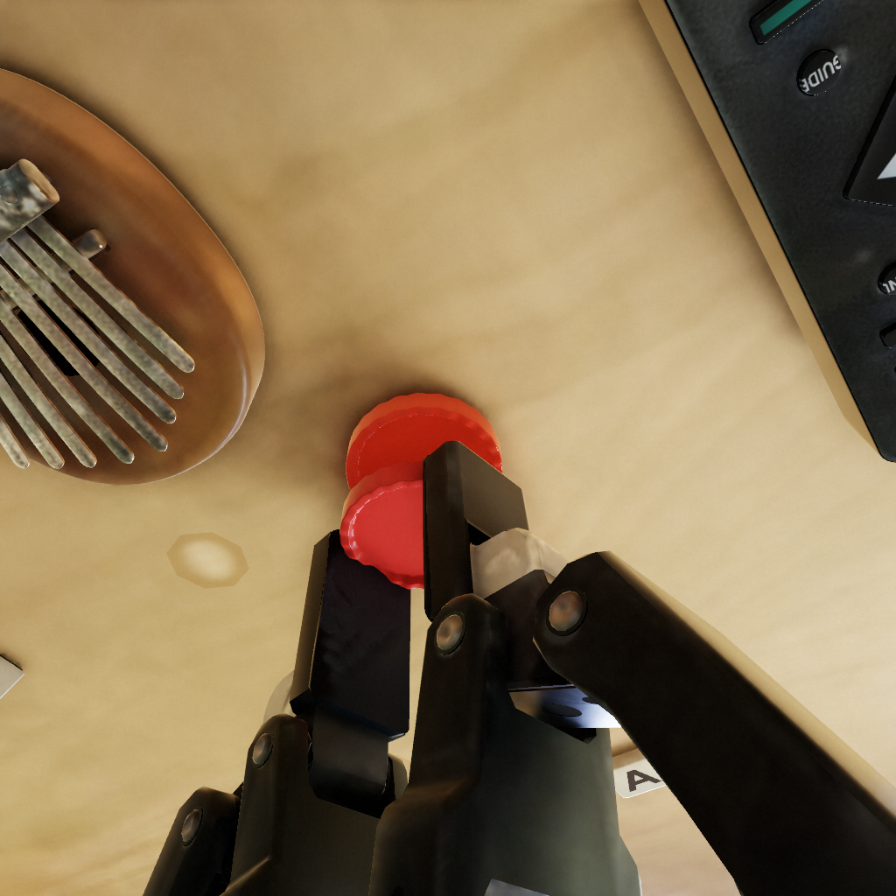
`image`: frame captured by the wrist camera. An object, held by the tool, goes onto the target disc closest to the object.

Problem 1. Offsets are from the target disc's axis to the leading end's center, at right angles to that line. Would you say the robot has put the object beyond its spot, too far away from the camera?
Yes

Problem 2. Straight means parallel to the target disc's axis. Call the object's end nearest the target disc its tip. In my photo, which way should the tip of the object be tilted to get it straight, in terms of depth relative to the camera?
Away from the camera

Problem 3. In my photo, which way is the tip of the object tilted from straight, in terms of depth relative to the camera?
Toward the camera

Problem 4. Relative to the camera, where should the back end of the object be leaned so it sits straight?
Toward the camera
